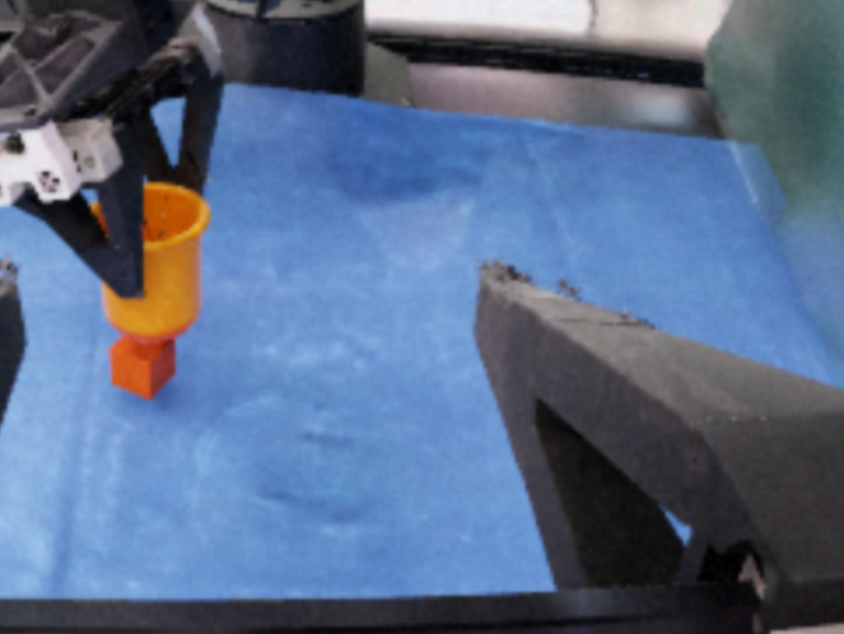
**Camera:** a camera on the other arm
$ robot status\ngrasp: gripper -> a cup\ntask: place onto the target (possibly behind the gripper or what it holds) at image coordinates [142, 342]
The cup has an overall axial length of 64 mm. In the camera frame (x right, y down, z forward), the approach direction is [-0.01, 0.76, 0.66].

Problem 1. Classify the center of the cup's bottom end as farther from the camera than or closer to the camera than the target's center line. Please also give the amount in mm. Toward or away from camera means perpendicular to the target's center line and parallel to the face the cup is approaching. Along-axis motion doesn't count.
Unclear from this view: somewhere between 7.0 mm closer and 5.0 mm farther. A closer look or another angle would help.
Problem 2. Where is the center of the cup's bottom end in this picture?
[154, 320]
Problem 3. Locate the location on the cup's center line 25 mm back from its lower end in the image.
[151, 280]
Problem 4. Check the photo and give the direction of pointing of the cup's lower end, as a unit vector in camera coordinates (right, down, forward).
[0.01, 0.77, 0.64]
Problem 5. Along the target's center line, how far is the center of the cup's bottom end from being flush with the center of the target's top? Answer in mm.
10.7 mm
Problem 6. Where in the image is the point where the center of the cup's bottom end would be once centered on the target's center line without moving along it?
[141, 325]
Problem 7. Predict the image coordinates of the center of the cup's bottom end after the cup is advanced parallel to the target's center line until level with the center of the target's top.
[154, 337]
